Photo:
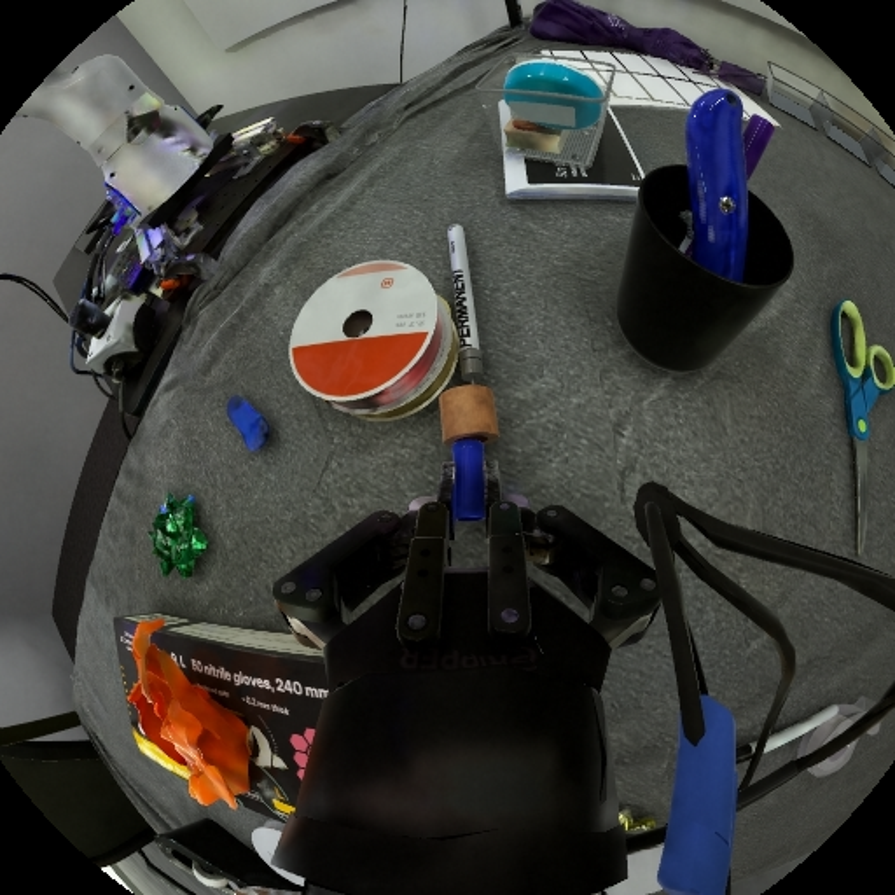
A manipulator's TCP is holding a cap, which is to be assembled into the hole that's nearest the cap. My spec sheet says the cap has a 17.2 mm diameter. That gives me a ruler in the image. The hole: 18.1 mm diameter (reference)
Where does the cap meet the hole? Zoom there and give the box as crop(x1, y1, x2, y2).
crop(400, 380, 580, 560)
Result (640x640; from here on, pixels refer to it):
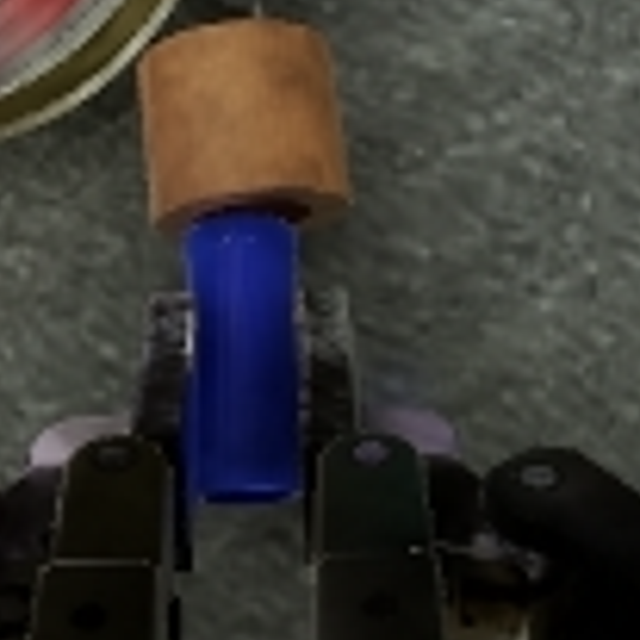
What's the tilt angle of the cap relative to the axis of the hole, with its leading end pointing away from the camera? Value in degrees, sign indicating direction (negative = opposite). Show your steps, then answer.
If it were straight, the cap would be seen about 75° from end-on
It's seen about 70° from end-on
Its rear end leans 75 - 70 = 5° closer to the camera, so its leading end points farther from the camera
So: 5
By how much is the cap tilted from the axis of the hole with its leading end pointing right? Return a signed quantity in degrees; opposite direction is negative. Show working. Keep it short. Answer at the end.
Leading end at (240, 232)
30 mm back along its center line: (247, 426)
If it were straight, that would be at (261, 428)
The difference has a component of 14.1 px left
At about 6.85 px/mm, that's 14.1 / 6.85 = 2.1 mm
Its rear end leans asin(2.1 / 30) = 4° that way, so its leading end points right
So: 4
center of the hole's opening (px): (252, 217)
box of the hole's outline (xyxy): [192, 200, 312, 233]
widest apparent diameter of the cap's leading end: 114 px
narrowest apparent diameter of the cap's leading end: 39 px
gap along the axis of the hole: 1.5 mm
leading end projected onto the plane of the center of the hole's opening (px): (239, 222)
